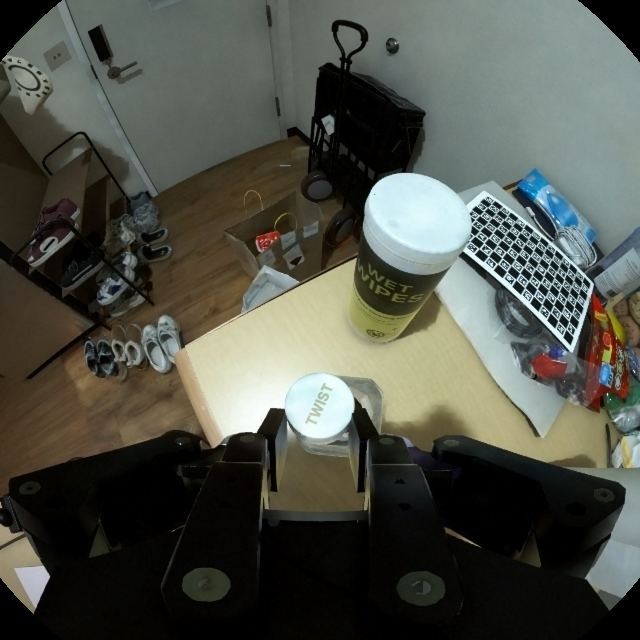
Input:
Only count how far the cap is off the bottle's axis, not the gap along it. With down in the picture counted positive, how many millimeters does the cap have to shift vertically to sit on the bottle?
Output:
-0.9 mm
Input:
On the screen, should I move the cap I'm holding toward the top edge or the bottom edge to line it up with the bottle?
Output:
top
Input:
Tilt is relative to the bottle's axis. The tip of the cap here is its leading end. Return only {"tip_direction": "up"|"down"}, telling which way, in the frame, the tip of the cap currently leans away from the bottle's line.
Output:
{"tip_direction": "down"}
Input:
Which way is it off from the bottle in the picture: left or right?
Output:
Left
